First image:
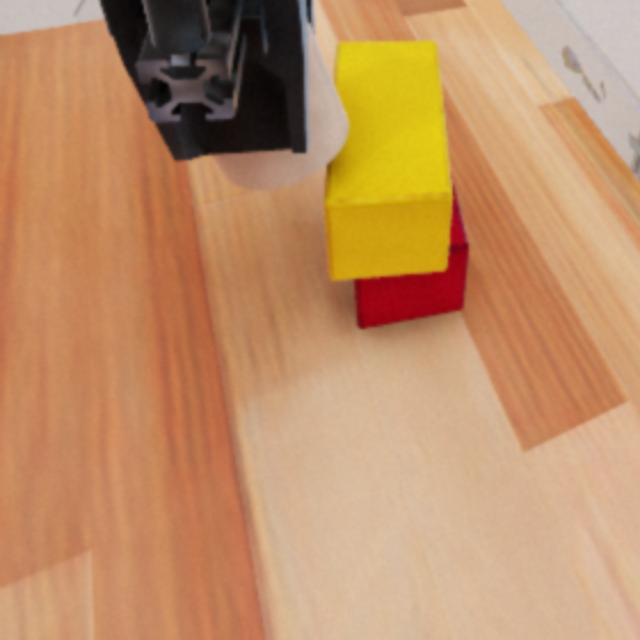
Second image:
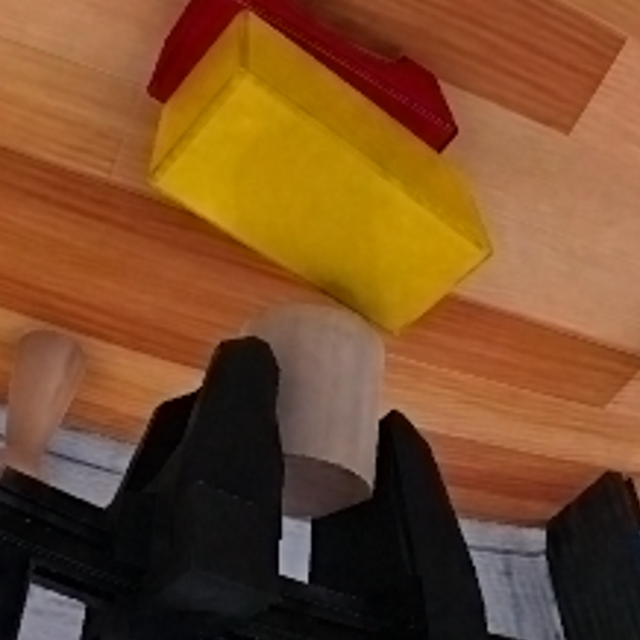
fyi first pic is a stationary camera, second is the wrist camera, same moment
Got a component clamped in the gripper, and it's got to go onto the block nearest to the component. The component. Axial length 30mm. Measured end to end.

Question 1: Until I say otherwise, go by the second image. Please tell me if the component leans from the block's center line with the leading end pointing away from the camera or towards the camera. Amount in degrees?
Towards, 10.2°
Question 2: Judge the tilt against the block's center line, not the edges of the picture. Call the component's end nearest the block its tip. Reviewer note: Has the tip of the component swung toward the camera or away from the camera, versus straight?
The tip has swung 10.2° toward the camera.
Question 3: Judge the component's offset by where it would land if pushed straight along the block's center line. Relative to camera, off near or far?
Far
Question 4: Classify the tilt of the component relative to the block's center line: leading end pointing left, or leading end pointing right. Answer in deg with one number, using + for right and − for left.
8.9
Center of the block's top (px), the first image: (388,108)
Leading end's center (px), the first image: (285,141)
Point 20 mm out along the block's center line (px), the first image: (388,45)
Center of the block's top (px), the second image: (329,222)
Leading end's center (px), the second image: (311,348)
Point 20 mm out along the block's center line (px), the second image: (336,297)
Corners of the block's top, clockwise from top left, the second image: (241,66), (497,255), (394,341), (143,184)
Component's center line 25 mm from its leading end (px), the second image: (294,463)
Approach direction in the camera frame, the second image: [0.03, -0.53, 0.85]
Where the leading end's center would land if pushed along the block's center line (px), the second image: (310,332)
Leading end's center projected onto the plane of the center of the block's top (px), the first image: (287,154)
